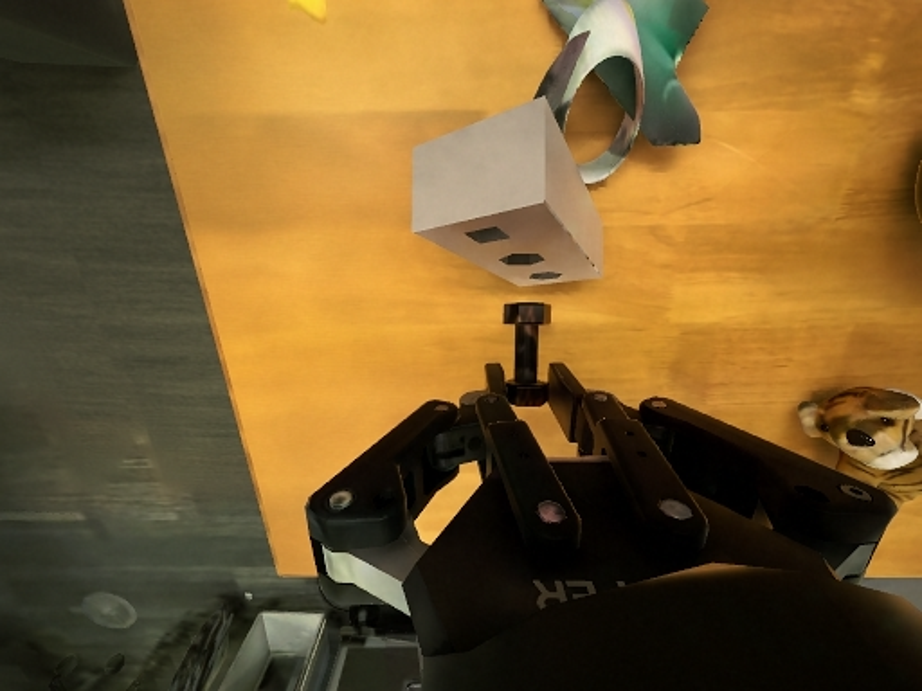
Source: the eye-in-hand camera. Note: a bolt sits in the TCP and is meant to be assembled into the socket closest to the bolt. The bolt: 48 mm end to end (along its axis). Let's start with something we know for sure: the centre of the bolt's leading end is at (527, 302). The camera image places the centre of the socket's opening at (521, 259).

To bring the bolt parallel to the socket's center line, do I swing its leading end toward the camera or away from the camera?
away
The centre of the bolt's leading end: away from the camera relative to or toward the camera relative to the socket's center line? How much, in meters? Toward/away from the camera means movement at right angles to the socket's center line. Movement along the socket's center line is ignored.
Can't tell exactly from this view: probably between 0.0180 m toward and 0.0040 m toward. I'd look again from closer, or from another side.
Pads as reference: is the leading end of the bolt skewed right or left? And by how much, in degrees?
right, 2°
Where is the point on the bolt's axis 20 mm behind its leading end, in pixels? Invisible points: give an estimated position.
(526, 344)
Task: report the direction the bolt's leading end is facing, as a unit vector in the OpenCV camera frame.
[0.01, -1.00, -0.08]
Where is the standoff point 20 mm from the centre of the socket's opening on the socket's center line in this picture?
(521, 299)
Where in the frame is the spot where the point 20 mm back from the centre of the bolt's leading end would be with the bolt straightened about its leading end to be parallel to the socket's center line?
(527, 344)
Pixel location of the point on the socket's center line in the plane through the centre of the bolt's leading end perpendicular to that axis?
(521, 305)
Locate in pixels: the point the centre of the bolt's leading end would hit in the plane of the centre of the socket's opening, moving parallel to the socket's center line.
(527, 255)
